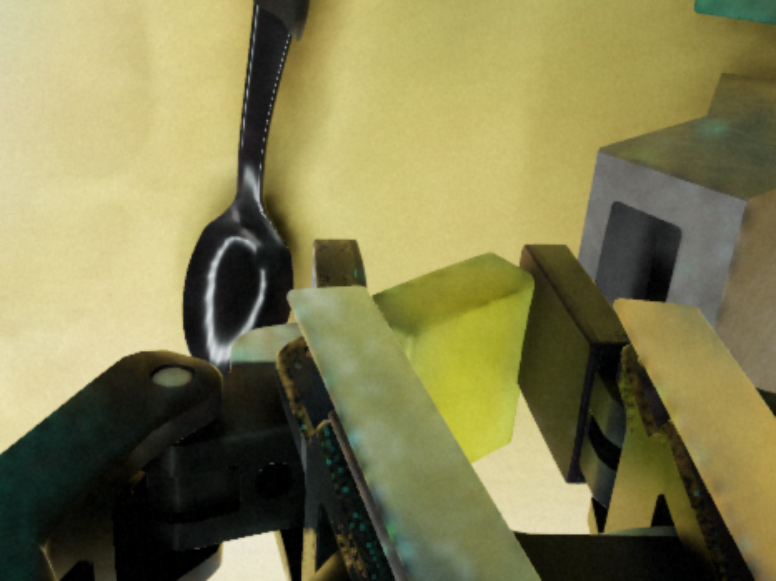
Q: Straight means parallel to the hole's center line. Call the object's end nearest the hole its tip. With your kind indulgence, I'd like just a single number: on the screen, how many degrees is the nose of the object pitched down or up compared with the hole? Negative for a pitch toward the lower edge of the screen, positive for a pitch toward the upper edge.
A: +2°
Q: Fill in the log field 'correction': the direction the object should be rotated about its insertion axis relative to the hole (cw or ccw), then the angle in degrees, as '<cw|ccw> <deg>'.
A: ccw 2
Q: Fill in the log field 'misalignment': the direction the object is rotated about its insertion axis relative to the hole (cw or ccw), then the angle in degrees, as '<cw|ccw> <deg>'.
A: cw 2
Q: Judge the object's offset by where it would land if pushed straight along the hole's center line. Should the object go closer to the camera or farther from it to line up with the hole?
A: Closer
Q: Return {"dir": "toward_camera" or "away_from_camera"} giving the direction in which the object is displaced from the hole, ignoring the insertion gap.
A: {"dir": "away_from_camera"}
